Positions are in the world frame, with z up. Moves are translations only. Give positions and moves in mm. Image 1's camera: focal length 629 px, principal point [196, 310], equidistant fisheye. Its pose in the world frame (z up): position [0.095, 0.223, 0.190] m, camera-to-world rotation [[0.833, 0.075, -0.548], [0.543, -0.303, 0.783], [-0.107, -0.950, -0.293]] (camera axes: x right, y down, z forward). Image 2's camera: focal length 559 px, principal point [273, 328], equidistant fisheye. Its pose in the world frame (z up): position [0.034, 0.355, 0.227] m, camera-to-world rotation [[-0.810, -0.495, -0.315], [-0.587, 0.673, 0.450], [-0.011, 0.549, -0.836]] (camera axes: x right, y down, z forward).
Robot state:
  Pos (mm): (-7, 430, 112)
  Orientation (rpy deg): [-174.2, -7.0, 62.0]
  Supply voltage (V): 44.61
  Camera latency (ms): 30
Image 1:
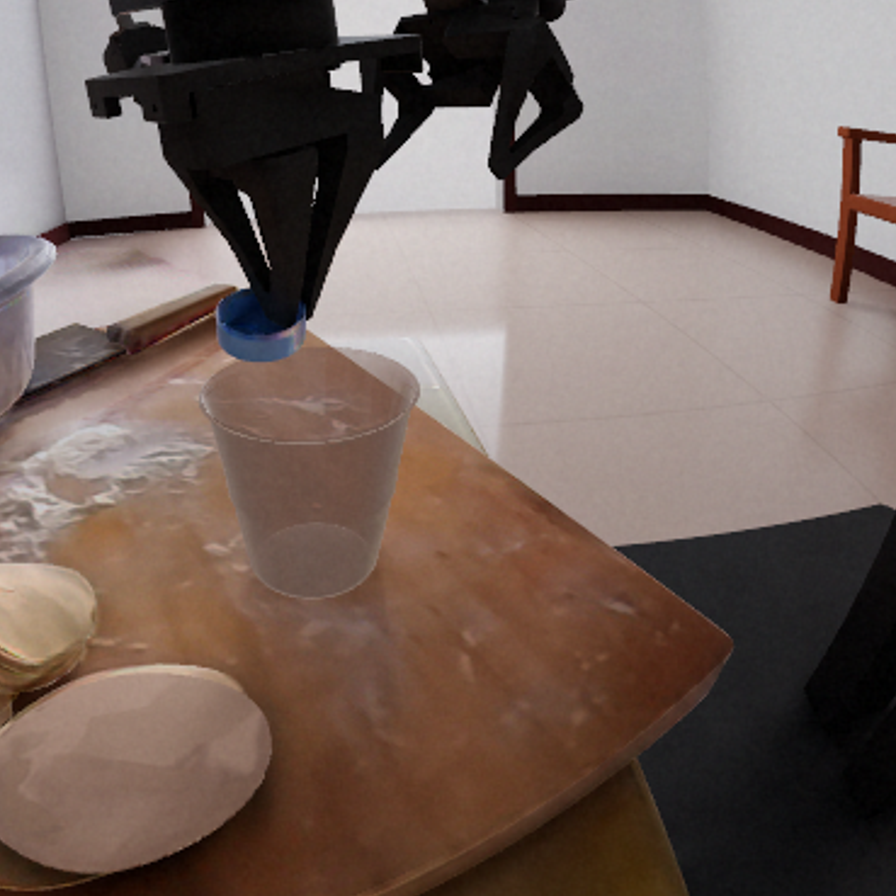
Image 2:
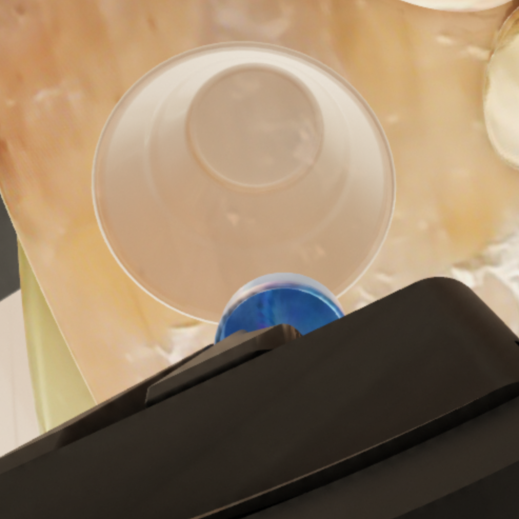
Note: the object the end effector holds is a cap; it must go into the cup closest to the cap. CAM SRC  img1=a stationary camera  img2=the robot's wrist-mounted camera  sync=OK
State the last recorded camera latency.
30 ms
